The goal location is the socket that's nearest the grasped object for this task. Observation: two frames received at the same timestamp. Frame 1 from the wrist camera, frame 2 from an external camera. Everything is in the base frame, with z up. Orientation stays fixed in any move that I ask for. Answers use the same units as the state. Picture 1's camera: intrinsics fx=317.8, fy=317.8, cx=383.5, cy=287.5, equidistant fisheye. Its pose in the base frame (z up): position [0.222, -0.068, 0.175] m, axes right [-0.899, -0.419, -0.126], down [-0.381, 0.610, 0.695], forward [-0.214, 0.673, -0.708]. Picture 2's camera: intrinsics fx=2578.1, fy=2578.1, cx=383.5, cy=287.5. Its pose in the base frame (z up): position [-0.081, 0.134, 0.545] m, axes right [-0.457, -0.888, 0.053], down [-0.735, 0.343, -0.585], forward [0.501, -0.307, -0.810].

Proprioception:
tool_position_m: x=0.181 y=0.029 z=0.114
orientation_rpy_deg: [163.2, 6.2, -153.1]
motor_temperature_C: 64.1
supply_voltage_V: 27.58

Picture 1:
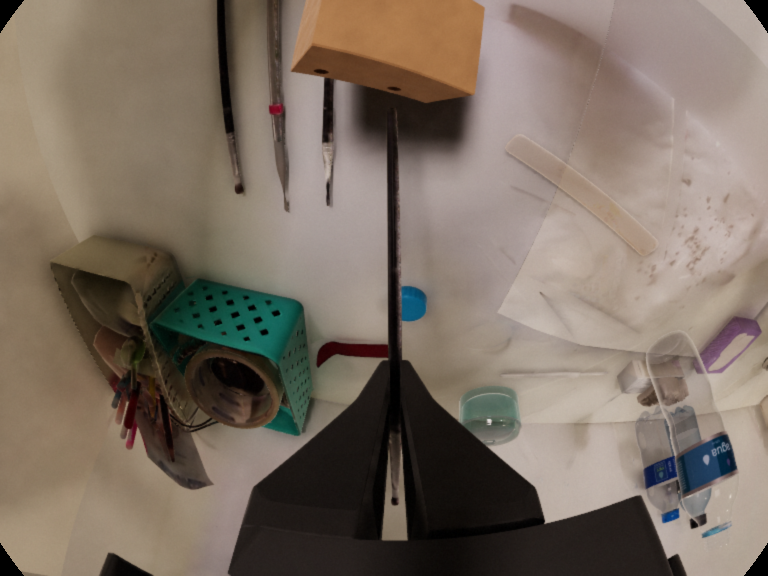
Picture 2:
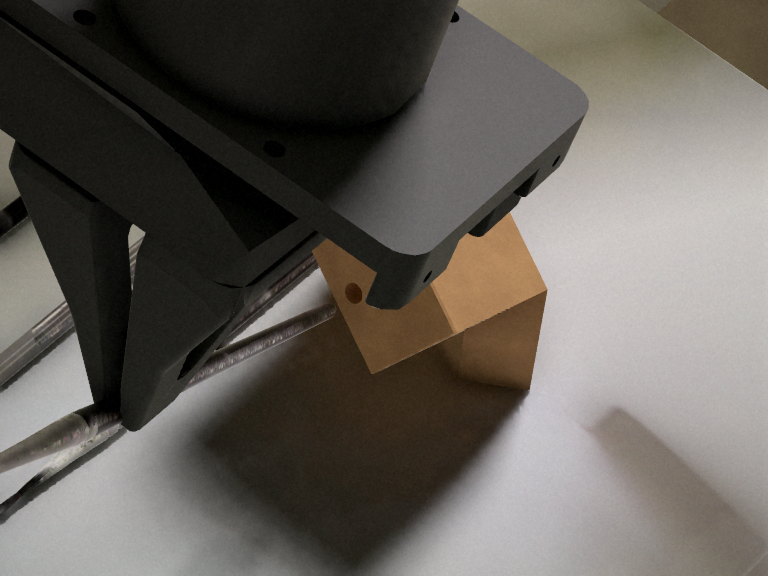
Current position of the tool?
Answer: x=0.181 y=0.029 z=0.114
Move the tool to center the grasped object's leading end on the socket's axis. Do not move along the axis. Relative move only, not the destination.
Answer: x=0.000 y=-0.001 z=0.002
